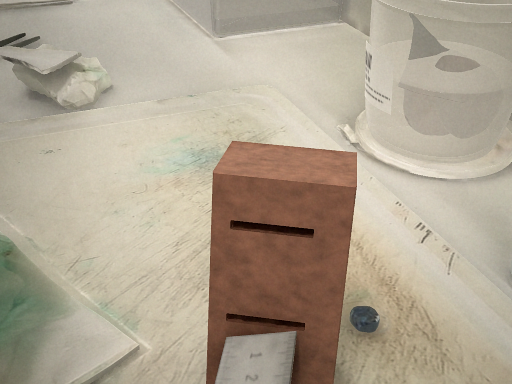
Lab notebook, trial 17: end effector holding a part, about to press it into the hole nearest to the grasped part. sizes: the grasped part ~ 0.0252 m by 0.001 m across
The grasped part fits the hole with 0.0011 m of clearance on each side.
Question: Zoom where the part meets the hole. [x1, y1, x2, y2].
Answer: [160, 204, 340, 384]
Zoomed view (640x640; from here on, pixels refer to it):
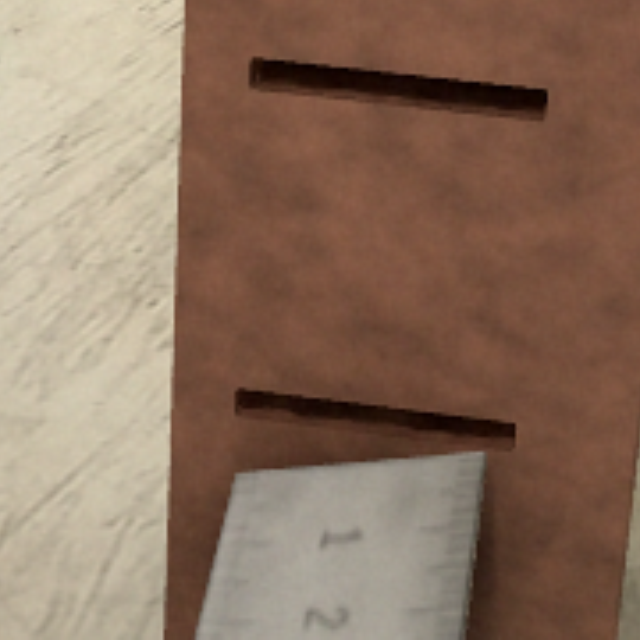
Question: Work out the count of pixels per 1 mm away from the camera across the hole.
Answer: 8.8
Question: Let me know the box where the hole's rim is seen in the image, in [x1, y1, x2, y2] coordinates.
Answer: [234, 387, 516, 452]
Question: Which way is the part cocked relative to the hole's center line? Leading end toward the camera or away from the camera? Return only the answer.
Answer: Toward
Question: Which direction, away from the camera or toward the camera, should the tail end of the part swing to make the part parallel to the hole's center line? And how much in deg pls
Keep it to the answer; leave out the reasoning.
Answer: Toward, 10°
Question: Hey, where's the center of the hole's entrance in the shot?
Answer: (374, 420)
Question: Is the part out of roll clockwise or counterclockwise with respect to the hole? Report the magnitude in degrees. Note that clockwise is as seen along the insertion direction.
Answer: Counterclockwise, 15°
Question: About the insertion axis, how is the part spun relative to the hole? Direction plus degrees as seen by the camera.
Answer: CCW 15°
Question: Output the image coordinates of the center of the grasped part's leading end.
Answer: (359, 465)
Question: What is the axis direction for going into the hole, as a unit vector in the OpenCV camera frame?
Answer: [0.14, -0.35, 0.93]
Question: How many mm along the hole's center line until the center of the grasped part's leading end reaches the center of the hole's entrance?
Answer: 1.7 mm
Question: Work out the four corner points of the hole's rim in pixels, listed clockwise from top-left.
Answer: (236, 387), (516, 423), (513, 452), (234, 416)
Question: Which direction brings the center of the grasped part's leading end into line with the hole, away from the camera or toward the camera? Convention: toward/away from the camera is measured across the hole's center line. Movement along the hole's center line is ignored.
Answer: Toward
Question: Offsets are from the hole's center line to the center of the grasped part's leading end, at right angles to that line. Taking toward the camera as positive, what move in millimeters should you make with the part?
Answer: 4.3 mm
